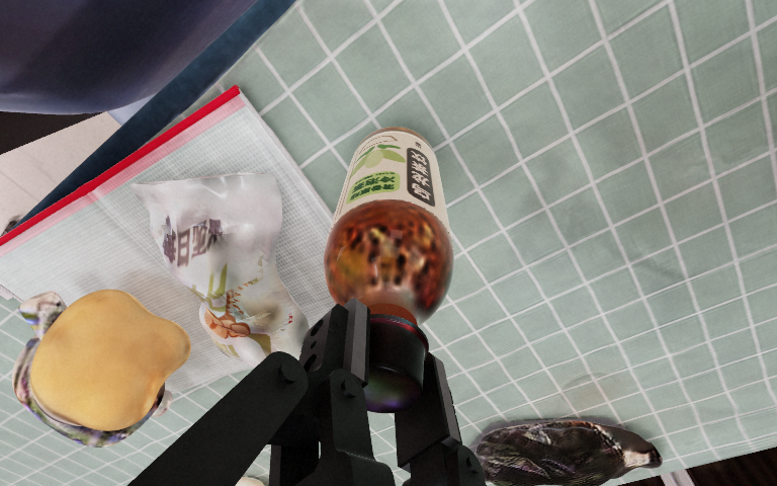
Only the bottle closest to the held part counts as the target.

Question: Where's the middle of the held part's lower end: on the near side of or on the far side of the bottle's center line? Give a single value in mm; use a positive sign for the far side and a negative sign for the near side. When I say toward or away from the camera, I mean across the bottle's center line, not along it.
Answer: -0.4
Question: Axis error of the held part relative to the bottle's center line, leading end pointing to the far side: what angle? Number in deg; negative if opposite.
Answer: -5.9
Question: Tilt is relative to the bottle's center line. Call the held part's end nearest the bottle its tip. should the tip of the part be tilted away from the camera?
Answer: yes
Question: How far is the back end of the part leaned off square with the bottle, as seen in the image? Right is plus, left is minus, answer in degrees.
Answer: -4.5°
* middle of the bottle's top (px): [385, 327]
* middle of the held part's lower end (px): [385, 342]
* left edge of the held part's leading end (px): [342, 337]
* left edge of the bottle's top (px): [352, 325]
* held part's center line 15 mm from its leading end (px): [379, 377]
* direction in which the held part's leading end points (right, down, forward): [0.12, -0.62, 0.77]
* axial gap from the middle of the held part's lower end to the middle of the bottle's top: 8.2 mm
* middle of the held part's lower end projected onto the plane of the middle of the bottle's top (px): [386, 327]
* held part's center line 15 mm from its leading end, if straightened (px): [383, 375]
